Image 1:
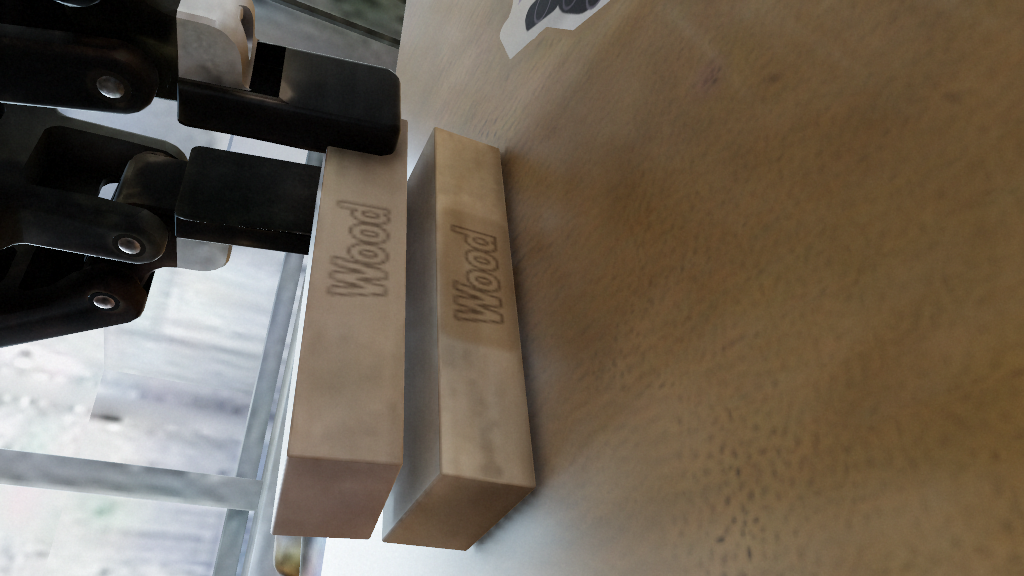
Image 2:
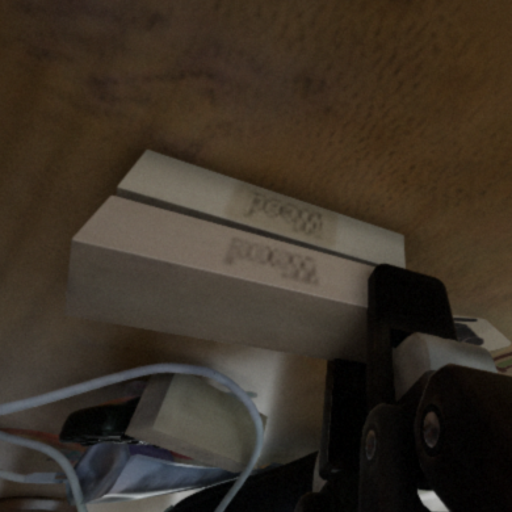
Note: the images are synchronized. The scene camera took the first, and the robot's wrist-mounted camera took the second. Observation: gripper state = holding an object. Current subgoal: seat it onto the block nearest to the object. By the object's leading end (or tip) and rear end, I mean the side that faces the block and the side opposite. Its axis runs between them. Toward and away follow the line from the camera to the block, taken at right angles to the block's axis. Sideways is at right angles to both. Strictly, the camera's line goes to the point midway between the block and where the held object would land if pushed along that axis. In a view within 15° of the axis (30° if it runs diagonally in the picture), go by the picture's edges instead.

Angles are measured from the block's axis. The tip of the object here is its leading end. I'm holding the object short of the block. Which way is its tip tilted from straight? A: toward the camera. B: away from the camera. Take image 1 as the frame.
A
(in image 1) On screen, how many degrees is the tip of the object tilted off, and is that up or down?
5°, up
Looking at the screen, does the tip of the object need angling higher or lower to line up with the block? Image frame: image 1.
Lower
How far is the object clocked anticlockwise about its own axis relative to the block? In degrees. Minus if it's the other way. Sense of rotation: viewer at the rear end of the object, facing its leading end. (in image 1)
1
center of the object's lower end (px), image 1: (391, 303)
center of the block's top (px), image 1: (410, 308)
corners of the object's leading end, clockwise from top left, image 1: (408, 119), (403, 464), (370, 540), (384, 208)
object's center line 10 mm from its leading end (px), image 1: (333, 294)
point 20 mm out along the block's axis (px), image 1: (296, 281)
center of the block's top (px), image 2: (267, 261)
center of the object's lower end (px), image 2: (266, 271)
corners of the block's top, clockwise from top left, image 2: (114, 184), (408, 271), (371, 312), (108, 249)
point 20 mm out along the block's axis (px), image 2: (247, 329)
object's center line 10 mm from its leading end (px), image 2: (258, 301)
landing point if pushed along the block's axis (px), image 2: (269, 260)
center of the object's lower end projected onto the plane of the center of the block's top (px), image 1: (410, 307)
